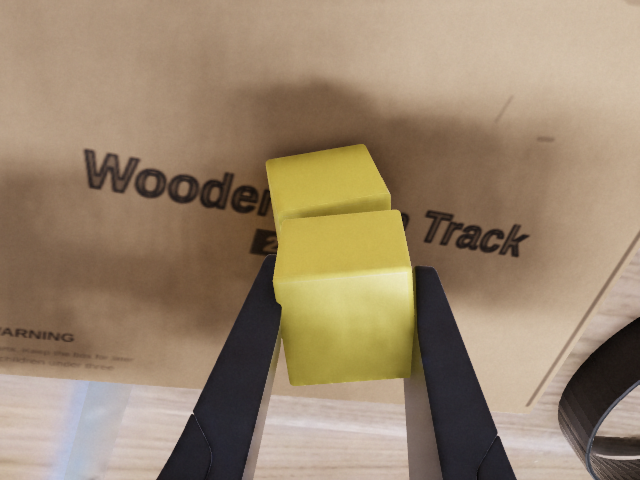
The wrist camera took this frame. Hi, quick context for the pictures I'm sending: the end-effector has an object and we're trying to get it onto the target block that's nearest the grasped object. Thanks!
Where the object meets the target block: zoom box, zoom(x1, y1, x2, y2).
zoom(230, 170, 460, 400)
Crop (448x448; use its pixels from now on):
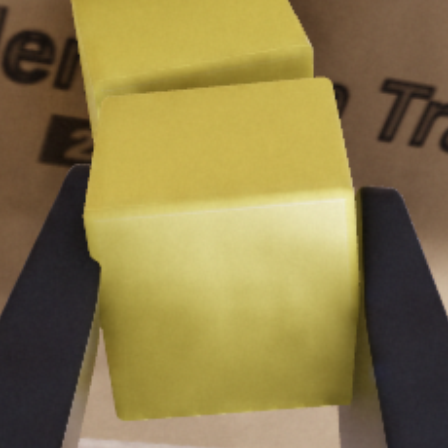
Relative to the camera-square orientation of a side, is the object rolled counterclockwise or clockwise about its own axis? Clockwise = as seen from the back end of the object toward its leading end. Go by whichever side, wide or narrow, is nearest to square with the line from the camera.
counterclockwise
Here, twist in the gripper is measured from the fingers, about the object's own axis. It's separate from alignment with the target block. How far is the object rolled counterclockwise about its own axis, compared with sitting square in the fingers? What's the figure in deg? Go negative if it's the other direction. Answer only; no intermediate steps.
11
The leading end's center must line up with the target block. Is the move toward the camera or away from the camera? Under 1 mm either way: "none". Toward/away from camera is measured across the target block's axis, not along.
none
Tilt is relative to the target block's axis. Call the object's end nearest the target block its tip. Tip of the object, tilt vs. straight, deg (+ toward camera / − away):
-11°
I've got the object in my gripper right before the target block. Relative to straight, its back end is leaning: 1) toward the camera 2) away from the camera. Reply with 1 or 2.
1
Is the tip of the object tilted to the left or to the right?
The tip is tilted to the right.
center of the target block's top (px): (213, 156)
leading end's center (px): (225, 184)
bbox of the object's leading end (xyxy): [99, 73, 343, 286]
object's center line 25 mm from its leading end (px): (229, 312)
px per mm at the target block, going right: 8.5
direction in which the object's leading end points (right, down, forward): [0.02, -0.46, 0.89]
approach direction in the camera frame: [-0.18, -0.57, 0.80]
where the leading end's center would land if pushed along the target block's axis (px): (214, 152)
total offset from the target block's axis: 0.5 mm
